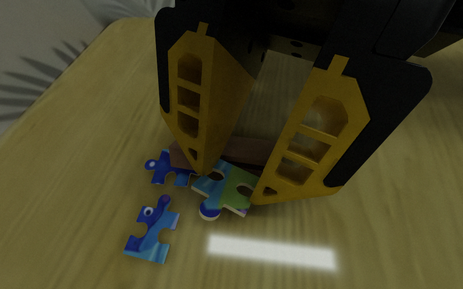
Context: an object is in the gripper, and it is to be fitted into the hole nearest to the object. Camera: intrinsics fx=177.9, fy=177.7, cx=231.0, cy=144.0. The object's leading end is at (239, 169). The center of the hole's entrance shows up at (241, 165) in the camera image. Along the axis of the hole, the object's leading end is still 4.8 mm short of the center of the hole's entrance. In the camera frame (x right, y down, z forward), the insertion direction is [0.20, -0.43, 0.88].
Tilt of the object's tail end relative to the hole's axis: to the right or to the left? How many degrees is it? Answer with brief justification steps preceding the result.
Leading end at (239, 169)
30 mm back along its center line: (215, 202)
If it were straight, that would be at (229, 207)
The difference has a component of 14.5 px to the left
At about 2.27 px/mm, that's 14.5 / 2.27 = 6.4 mm
Its tail end leans asin(6.4 / 30) = 12° that way, so its leading end points to the right
Final answer: 12 deg left

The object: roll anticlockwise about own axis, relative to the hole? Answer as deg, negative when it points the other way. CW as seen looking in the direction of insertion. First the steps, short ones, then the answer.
Across its leading end, its midline runs from (219, 159) to (261, 180)
Matched to the hole, that would run from (218, 163) to (263, 176)
So it's rolled about 11° clockwise
Final answer: -11

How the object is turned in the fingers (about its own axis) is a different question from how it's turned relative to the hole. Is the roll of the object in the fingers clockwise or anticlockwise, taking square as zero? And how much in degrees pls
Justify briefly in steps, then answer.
Across its leading end, its midline runs from (219, 159) to (261, 180)
Square in the fingers, that would run from (219, 159) to (261, 180)
So it's rolled about 0°
Final answer: 0 deg

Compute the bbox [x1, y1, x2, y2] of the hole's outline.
[218, 159, 266, 171]

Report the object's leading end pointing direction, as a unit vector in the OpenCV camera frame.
[0.40, -0.36, 0.85]

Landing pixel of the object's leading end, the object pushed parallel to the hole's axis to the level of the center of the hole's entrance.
(241, 165)

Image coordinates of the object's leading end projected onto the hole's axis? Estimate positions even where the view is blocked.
(240, 169)
